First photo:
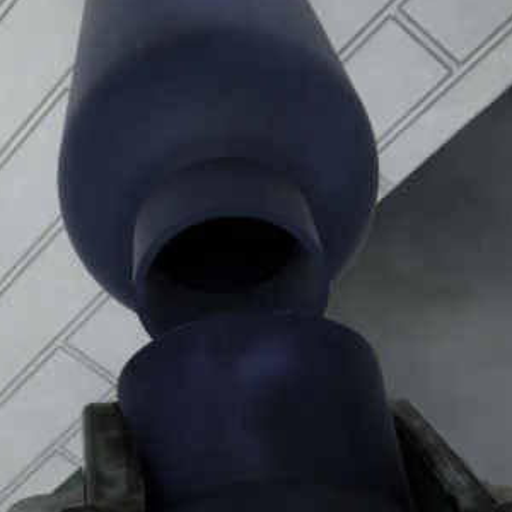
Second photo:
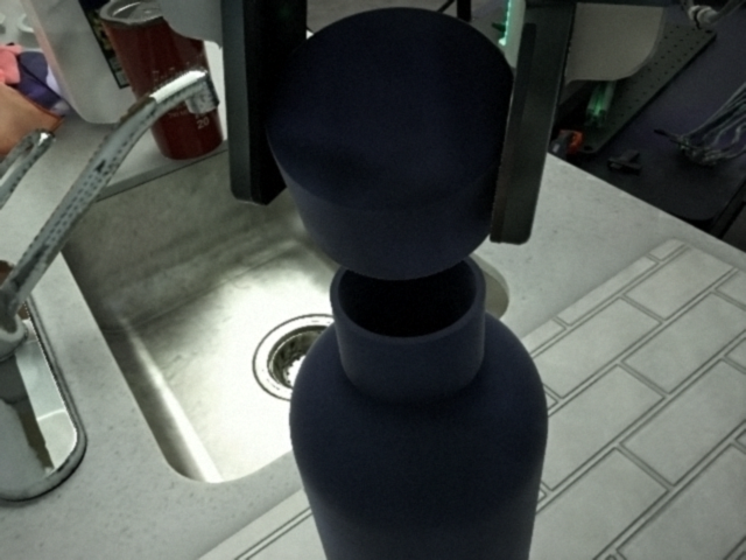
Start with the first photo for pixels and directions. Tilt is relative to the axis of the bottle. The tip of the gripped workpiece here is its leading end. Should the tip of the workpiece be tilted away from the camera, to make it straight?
Yes
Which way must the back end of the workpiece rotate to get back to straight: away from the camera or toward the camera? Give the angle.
Toward the camera, 24°
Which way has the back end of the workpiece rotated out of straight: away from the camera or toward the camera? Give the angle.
Away from the camera, 24°
